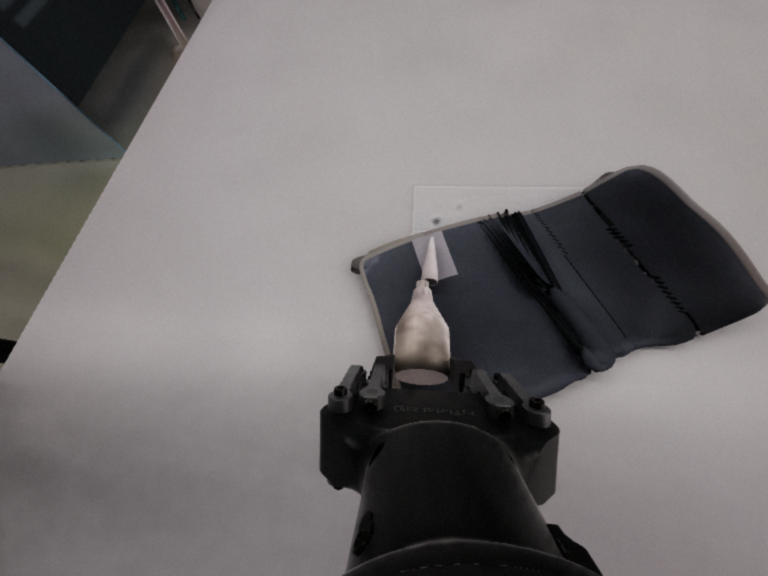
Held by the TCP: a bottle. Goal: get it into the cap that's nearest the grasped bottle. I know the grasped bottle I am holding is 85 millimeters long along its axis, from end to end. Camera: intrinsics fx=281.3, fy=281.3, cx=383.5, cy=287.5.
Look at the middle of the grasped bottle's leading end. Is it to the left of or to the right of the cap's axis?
left

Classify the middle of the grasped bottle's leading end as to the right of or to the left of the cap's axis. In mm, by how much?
6 mm left

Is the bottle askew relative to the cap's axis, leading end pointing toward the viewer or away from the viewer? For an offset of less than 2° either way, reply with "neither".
away

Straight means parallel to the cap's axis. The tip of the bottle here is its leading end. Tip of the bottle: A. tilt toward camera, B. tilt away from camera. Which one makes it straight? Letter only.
A

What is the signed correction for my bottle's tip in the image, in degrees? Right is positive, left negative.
3°

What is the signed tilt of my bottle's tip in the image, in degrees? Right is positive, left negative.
-3°

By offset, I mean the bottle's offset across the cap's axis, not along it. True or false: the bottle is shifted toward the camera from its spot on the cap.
True
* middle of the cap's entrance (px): (429, 282)
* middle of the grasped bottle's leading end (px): (422, 283)
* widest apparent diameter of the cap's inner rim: 14 px
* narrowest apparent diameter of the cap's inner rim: 7 px
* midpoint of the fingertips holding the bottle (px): (420, 356)
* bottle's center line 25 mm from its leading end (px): (422, 307)
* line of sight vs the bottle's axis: 55°
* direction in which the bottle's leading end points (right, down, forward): [0.09, -0.83, 0.55]
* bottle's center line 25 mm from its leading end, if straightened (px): (420, 308)
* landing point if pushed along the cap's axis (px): (423, 278)
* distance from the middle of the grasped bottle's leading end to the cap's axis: 10 mm
